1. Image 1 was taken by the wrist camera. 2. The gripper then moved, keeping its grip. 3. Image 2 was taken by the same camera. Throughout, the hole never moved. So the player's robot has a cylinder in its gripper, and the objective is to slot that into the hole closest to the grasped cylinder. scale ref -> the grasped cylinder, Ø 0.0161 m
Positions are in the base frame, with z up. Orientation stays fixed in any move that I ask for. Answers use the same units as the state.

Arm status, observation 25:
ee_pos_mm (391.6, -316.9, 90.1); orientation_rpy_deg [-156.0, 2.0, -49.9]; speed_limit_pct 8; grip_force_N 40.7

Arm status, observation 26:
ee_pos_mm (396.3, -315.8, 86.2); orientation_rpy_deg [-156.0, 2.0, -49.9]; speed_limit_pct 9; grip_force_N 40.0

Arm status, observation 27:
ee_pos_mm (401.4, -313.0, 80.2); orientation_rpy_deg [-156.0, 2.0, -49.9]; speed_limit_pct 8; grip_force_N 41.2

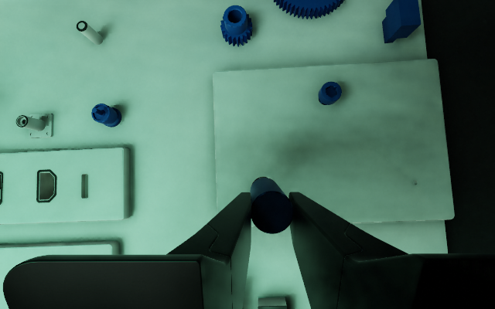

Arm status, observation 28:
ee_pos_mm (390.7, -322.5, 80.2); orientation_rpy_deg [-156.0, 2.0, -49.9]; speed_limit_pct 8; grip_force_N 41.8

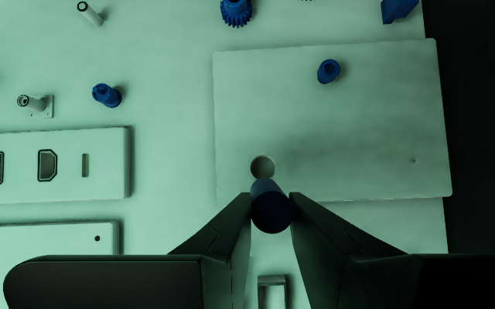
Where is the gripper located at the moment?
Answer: (390.7, -322.5, 80.2)
